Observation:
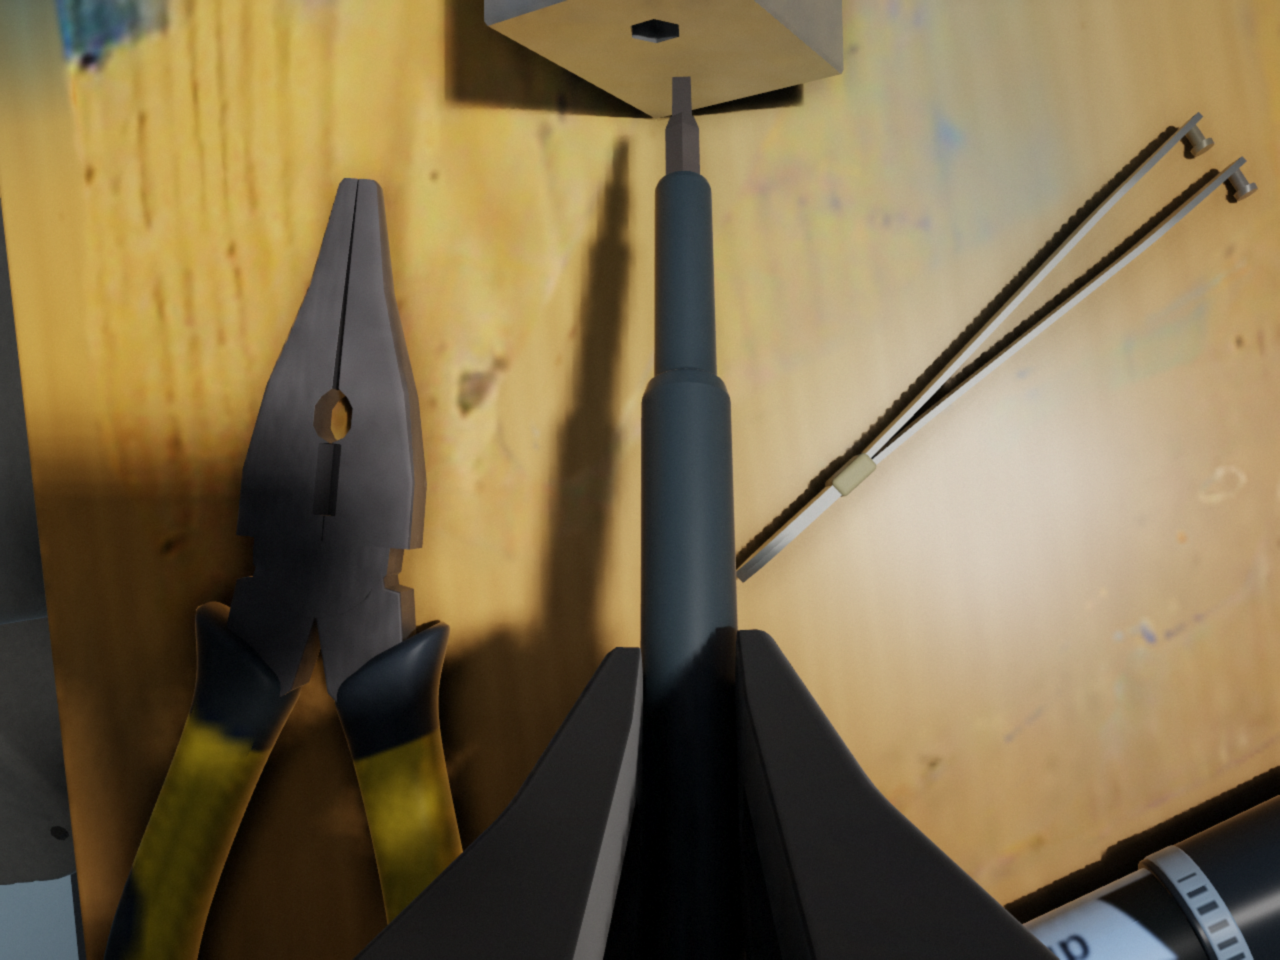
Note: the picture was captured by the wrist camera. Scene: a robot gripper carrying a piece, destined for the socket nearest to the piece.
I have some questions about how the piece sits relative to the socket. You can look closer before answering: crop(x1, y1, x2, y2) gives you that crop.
crop(500, 0, 870, 370)
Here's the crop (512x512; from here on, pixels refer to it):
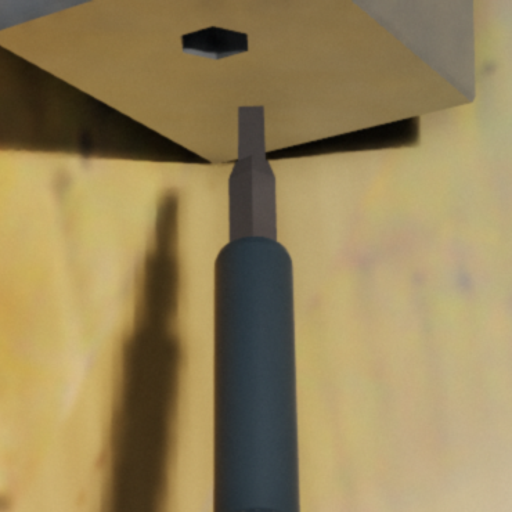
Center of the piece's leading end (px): x=251, y=107
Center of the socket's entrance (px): x=214, y=43
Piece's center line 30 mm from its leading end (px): x=254, y=374
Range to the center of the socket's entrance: 15.7 cm
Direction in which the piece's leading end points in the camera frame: [0.00, -0.92, 0.38]
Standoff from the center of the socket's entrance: 5.2 mm
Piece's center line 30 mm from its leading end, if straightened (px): x=257, y=419
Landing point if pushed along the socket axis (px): x=250, y=54
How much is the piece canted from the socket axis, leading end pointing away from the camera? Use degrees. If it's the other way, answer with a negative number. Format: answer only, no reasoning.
20.8
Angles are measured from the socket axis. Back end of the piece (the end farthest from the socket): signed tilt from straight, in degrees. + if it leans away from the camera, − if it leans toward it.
-20.8°
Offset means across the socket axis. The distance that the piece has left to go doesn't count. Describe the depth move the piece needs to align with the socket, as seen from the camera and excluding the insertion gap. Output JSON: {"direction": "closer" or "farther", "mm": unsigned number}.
{"direction": "closer", "mm": 2.7}
